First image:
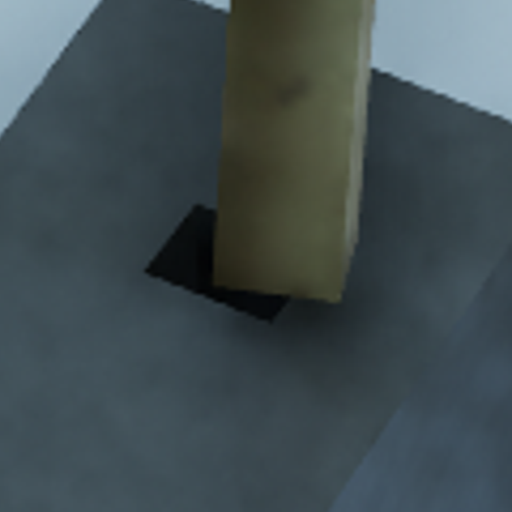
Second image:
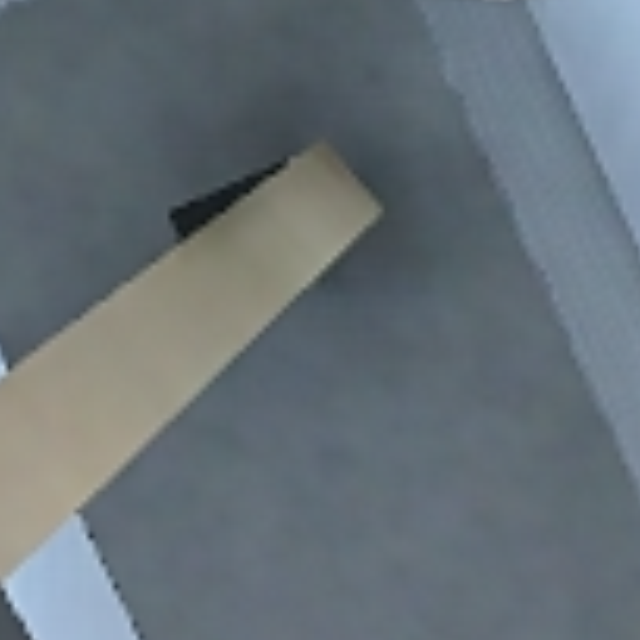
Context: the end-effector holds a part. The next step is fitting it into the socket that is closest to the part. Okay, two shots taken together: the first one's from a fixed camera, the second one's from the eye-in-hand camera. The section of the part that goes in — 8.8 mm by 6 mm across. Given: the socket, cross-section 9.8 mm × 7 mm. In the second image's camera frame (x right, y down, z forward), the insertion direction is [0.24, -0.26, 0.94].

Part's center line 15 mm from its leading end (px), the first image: (295, 100)
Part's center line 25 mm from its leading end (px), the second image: (233, 279)
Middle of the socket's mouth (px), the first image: (233, 262)
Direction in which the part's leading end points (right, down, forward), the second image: [0.27, -0.17, 0.95]
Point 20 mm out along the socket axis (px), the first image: (229, 59)
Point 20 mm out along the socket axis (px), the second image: (201, 309)
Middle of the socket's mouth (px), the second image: (254, 232)
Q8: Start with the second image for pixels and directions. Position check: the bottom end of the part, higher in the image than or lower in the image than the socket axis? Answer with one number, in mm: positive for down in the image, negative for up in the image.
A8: -1.6
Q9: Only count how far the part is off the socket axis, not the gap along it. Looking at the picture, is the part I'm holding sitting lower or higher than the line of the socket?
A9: higher
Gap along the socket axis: 2.1 mm
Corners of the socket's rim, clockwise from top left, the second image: (163, 213), (299, 153), (345, 251), (209, 309)
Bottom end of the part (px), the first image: (284, 264)
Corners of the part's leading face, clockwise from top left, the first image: (227, 223), (356, 242), (341, 305), (212, 286)
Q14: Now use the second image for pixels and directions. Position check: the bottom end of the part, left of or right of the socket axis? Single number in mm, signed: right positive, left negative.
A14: 3.6
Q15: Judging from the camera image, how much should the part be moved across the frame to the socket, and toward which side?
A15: 3.6 mm toward the left
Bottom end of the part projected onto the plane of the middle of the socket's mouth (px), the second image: (310, 210)
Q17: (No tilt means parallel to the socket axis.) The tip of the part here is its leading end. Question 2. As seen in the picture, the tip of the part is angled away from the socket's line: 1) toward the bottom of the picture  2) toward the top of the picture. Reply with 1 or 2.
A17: 1
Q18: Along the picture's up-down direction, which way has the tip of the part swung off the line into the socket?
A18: Downward
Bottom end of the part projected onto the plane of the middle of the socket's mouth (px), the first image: (284, 285)
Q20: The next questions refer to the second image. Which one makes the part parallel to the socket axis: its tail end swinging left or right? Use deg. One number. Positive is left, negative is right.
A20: -1
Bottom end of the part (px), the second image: (305, 218)
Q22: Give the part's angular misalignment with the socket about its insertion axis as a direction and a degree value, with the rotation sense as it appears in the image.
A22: anticlockwise 19 deg
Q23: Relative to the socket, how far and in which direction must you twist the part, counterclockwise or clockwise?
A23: Twist it 19° clockwise.
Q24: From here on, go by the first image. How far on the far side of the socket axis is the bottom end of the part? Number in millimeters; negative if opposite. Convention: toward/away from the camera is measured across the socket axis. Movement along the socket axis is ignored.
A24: -2.0
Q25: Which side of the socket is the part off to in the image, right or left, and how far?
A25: Right, 3.4 mm
